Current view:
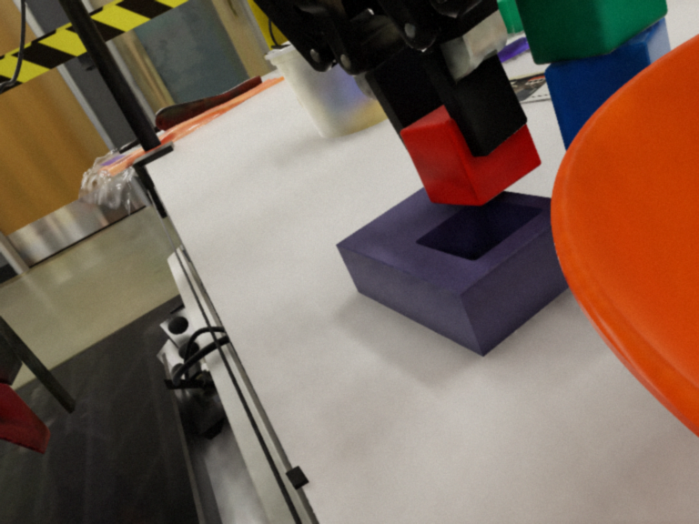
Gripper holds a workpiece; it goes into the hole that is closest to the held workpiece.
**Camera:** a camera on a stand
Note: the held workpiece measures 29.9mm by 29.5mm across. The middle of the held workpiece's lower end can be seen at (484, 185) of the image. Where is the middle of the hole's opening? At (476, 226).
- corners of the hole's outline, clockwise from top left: (413, 242), (478, 197), (545, 209), (474, 262)
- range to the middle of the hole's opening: 19.6 cm
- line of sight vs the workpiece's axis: 72°
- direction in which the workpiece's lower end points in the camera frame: [0.44, 0.84, 0.33]
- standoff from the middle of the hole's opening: 4.3 mm
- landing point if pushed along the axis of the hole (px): (488, 195)
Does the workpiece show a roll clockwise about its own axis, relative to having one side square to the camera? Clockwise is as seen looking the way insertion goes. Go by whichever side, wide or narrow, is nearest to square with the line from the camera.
no
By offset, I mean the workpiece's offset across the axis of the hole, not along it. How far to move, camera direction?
20.6 mm toward the camera.
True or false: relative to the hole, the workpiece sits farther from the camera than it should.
True
